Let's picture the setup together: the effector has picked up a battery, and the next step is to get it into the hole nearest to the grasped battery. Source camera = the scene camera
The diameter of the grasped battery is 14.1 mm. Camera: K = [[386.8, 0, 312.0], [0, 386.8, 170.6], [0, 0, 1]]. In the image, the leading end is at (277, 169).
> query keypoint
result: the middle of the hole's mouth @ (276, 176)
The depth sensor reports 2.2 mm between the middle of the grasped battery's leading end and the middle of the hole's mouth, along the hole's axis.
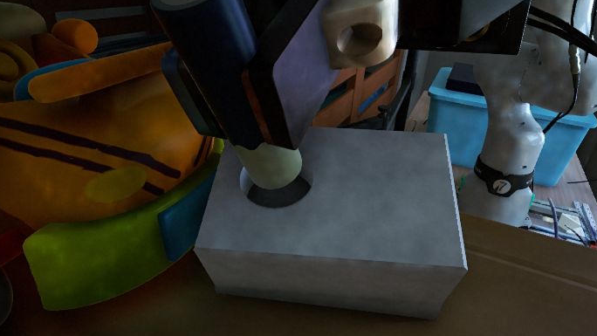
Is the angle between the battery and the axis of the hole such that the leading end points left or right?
Right
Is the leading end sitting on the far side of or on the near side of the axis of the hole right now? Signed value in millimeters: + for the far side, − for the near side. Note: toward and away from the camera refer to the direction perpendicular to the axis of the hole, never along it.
0
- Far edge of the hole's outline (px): (272, 148)
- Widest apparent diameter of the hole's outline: 74 px
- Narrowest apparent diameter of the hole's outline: 59 px
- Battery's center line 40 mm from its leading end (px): (216, 41)
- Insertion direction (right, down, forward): [0.02, 0.60, 0.80]
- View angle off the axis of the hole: 36°
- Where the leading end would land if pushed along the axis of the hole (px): (278, 174)
